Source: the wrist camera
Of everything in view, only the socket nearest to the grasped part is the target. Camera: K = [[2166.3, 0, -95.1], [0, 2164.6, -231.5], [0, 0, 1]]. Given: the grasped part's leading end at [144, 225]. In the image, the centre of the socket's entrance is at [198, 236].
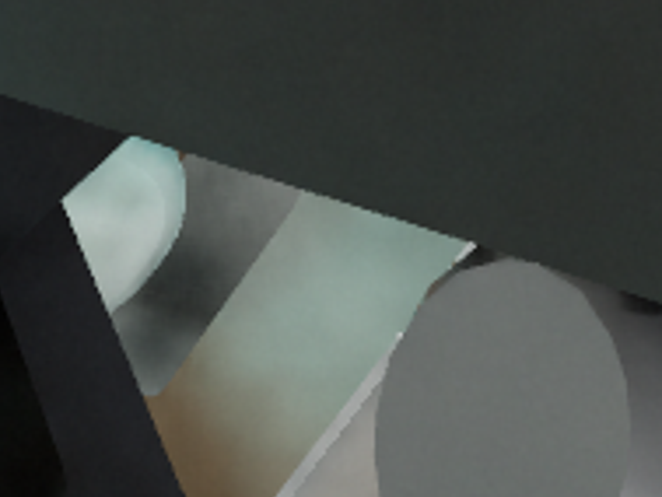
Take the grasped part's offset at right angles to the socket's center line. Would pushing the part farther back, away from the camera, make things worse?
Yes
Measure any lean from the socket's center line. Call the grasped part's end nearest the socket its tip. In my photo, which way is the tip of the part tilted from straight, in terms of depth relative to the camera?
Away from the camera
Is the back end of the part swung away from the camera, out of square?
No
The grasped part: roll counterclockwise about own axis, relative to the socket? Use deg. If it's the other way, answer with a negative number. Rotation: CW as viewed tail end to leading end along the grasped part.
4
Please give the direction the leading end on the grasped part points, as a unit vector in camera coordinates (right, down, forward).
[0.84, 0.33, 0.43]
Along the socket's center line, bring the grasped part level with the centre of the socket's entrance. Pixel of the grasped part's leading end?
[179, 235]
